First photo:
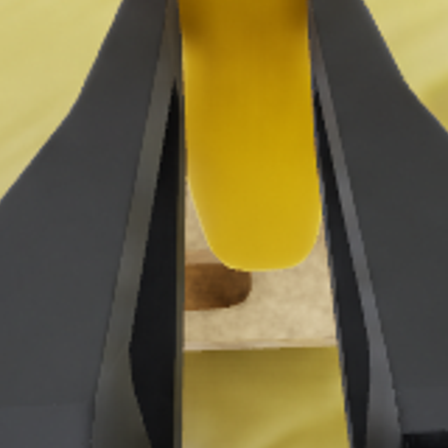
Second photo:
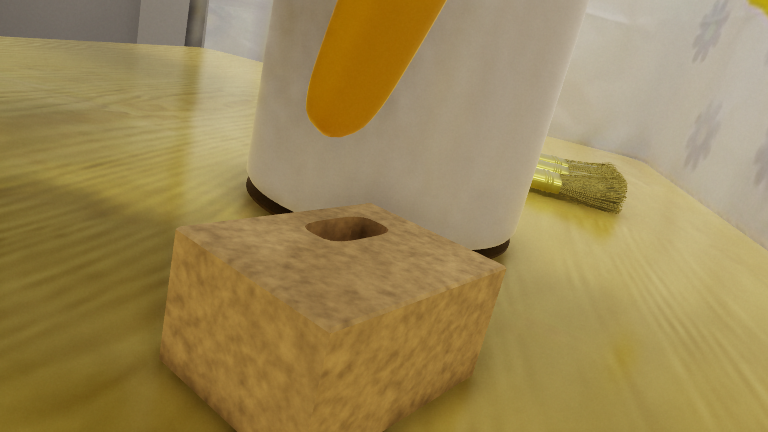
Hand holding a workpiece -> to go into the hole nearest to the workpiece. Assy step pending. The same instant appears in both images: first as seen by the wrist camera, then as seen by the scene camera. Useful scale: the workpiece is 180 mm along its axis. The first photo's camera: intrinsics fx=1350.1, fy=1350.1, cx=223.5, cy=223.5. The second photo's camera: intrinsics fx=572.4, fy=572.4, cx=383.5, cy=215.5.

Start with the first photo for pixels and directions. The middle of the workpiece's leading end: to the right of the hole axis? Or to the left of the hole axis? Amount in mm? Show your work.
Bottom at (264,258), hole at (193,280)
Gap along the axis ≈ 23.2 mm
Pushed straight in, it lands at (265,272)
Its miss has a component of 71.5 px to the right
Scale that way ≈ 5.13 px/mm
Offset = 71.5 / 5.13 = 13.9 mm
Answer: Right, 13.9 mm

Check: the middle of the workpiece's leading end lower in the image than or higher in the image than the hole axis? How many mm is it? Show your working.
Bottom at (264,258), hole at (193,280)
Gap along the axis ≈ 23.2 mm
Pushed straight in, it lands at (265,272)
Its miss has a component of 8.0 px toward the top of the picture
Scale that way ≈ 5.11 px/mm
Offset = 8.0 / 5.11 = 1.6 mm
Answer: Higher, 1.6 mm

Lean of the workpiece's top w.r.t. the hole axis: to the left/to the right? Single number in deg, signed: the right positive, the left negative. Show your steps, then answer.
Bottom at (264,258)
50 mm back along its center line: (252,119)
If it were straight, that would be at (261,219)
The difference has a component of 8.8 px to the left
At about 7.01 px/mm, that's 8.8 / 7.01 = 1.3 mm
Its top leans asin(1.3 / 50) = 1° that way, so its bottom points to the right
Answer: -1

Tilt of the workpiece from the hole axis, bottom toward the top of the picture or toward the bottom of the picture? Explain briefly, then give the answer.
Bottom at (264,258)
50 mm back along its center line: (252,119)
If it were straight, that would be at (261,219)
The difference has a component of 102.2 px toward the top of the picture
At about 6.9 px/mm, that's 102.2 / 6.9 = 14.8 mm
Its top leans asin(14.8 / 50) = 17° that way, so its bottom points toward the bottom of the picture
Answer: Down

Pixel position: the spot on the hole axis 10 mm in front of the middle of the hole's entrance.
(190,275)

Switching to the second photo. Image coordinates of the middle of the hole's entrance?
(348,228)

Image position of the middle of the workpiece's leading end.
(329,131)

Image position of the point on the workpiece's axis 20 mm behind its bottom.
(373,40)

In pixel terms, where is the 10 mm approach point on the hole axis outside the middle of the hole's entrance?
(357,187)

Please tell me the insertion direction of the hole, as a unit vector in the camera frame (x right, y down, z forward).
[-0.23, 0.93, 0.29]

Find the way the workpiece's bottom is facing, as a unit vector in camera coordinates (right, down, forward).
[-0.45, 0.78, 0.43]

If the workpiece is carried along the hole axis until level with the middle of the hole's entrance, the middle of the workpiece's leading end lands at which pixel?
(308,237)

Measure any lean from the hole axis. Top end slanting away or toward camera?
toward
